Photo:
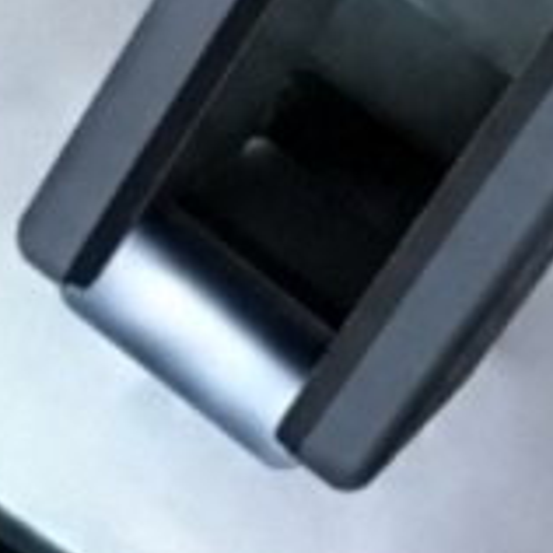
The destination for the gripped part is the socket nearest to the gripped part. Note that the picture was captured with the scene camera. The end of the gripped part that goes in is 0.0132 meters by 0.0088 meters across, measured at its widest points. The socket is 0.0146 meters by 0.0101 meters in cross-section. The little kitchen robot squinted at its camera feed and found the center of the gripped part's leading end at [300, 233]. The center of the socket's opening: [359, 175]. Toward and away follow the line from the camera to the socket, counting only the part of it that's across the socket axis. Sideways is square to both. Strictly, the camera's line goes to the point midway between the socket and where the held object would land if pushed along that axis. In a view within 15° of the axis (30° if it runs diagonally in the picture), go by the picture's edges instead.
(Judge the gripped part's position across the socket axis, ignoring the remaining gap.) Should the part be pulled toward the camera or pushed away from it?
pulled
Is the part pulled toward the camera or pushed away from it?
pushed
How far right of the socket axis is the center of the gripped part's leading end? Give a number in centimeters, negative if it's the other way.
-0.03
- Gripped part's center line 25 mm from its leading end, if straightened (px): [112, 441]
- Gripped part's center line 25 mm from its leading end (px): [190, 342]
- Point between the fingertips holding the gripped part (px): [238, 317]
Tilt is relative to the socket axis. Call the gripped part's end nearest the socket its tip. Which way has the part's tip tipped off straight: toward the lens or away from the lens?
Away from the lens, by 22°.
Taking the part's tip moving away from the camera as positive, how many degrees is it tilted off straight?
22°
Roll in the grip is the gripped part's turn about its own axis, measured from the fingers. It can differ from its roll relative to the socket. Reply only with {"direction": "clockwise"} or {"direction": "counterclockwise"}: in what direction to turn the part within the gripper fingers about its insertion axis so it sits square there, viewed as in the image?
{"direction": "counterclockwise"}
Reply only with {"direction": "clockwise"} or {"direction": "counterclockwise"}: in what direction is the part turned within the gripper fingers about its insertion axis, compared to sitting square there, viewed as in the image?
{"direction": "clockwise"}
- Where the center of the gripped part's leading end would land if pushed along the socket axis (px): [322, 210]
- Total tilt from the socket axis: 22°
